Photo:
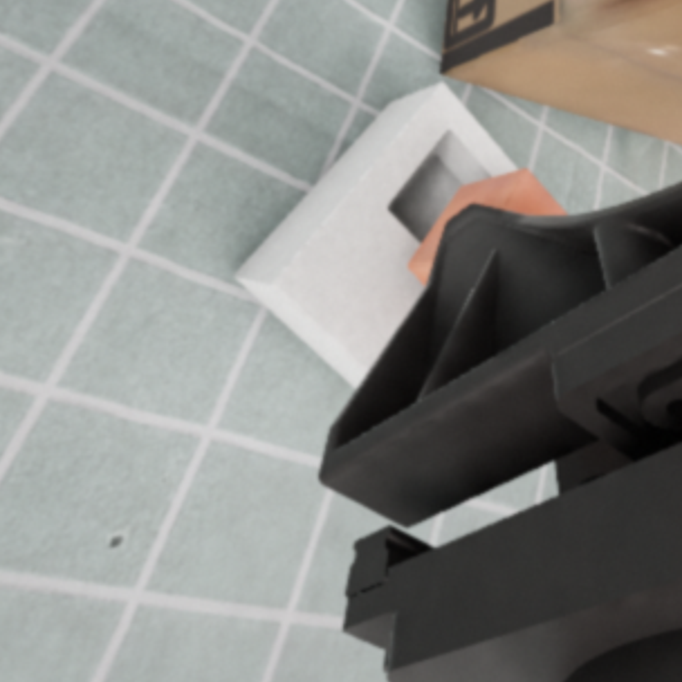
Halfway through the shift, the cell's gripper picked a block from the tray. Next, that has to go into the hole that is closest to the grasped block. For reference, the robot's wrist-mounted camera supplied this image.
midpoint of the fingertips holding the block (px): (505, 246)
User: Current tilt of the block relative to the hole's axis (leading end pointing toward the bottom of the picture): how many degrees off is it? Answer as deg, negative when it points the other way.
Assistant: 4
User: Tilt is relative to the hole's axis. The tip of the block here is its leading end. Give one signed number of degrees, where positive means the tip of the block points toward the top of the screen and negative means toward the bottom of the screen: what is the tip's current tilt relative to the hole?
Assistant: -4
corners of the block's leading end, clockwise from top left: (460, 184), (524, 254), (478, 342), (404, 266)
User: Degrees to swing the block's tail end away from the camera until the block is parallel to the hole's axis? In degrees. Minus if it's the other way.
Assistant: -1
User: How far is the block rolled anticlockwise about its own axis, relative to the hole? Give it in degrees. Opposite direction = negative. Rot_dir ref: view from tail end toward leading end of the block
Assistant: -1
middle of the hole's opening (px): (454, 203)
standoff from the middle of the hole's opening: 2 mm
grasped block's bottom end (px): (469, 259)
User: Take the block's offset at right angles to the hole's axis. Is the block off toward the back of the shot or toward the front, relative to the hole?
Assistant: Toward the back
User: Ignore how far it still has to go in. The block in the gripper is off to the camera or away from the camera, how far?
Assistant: Away from the camera, 4 mm.
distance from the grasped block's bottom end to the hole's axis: 19 mm
